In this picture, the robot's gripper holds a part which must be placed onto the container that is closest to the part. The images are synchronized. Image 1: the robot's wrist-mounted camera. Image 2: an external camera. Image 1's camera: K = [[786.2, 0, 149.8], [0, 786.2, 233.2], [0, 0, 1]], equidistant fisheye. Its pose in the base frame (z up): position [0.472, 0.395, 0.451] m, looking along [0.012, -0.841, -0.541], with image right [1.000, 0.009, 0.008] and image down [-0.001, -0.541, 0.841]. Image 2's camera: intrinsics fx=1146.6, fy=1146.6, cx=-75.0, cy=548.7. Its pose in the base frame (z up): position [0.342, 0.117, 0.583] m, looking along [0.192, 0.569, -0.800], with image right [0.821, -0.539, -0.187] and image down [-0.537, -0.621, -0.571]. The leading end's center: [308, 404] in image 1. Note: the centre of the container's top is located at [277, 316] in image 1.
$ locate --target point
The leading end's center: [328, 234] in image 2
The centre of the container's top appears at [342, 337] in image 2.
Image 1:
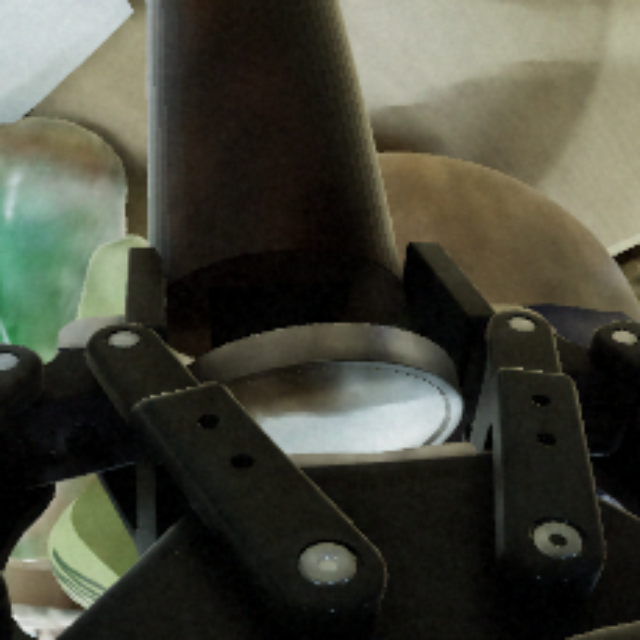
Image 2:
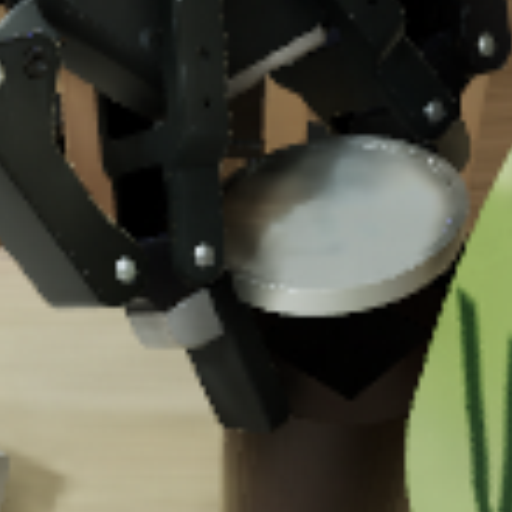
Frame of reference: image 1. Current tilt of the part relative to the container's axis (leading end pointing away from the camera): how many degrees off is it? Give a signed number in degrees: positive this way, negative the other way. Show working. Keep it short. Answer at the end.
Leading end at [308, 404]
10 mm back along its center line: [313, 452]
If it were straight, that would be at [312, 455]
The difference has a component of 1.8 px nearer to the camera
At about 1.51 px/mm, that's 1.8 / 1.51 = 1.2 mm
Its tail end leans asin(1.2 / 10) = 7° that way, so its leading end points further from the camera
Final answer: 7

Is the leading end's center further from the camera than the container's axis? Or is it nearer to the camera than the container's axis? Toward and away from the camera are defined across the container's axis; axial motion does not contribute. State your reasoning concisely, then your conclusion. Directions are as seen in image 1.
Image 1: leading end at [308, 404], container at [277, 316]
Image 2: leading end at [328, 234], container at [342, 337]
Let g be the gap along the axis, d the offset away from image 1's camera, and s the offset to the right in image 1
s ≈ 4.3 mm
In image 1 it looks 16.8 mm out along the axis: 0.9 g + 0.44 d - 0.01 s = 16.8
In image 2 it looks -6.3 mm across the axis (right is positive): 0.89 d + 0.46 s = -6.3
Solving: g = 23.3 mm, d = -9.3 mm
Final answer: Nearer
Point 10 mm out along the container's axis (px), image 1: [282, 360]
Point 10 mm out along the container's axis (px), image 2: [347, 305]
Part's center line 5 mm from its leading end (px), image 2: [328, 215]
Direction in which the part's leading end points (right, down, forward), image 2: [0.26, 0.63, 0.73]
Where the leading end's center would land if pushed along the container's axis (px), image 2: [319, 311]
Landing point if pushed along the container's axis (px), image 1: [296, 294]

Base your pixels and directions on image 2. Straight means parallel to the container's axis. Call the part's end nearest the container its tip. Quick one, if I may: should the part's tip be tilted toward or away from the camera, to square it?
Away
